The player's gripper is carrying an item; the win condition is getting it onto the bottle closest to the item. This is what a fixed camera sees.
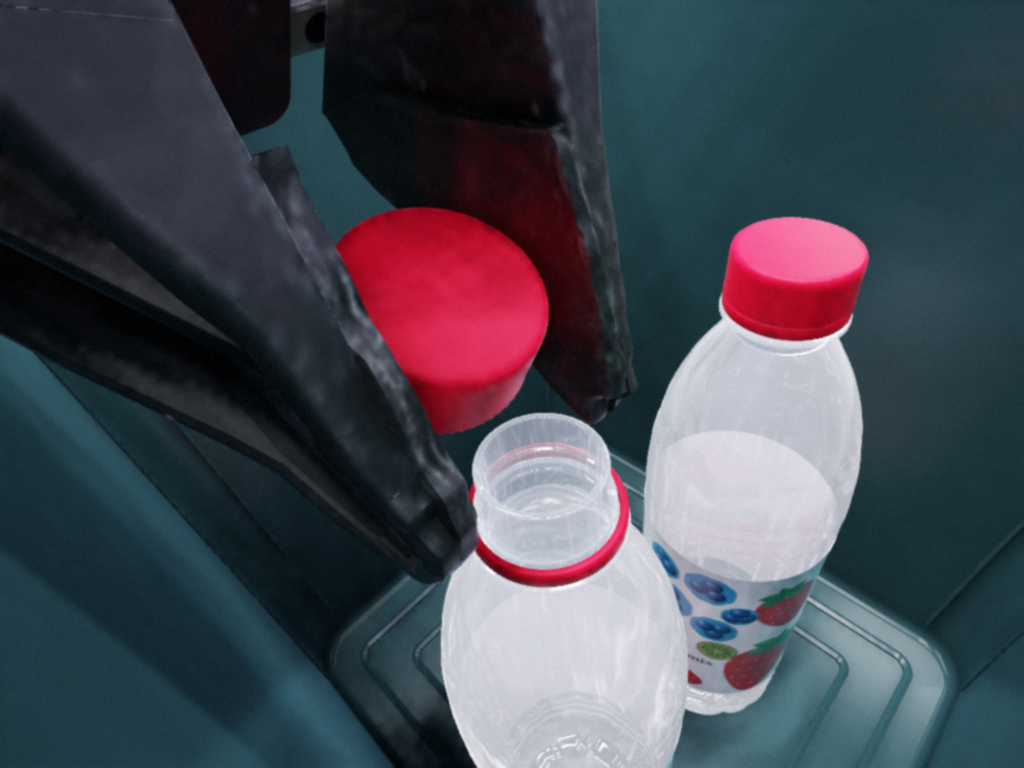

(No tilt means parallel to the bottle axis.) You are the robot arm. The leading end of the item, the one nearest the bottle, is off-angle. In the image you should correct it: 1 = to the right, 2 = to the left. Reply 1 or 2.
1
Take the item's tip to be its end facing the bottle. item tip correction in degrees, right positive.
18
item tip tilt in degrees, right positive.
-18
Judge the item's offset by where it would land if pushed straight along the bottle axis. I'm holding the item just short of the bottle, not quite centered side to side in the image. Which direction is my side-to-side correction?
Rightward.
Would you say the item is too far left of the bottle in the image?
Yes
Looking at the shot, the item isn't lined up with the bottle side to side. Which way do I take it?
Right
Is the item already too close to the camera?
No
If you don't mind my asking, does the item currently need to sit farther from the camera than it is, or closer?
closer
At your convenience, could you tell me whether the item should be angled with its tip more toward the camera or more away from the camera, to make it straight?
Toward
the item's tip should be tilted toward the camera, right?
yes
